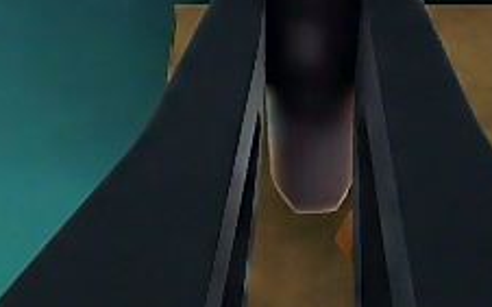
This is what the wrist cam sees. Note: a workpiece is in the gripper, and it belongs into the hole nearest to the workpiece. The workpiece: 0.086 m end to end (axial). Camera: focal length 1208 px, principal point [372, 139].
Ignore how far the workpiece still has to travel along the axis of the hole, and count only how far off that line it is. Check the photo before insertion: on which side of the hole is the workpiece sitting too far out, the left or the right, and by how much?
The left, 8 mm
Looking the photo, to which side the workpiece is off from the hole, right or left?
Left
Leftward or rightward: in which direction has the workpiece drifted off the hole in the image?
Leftward
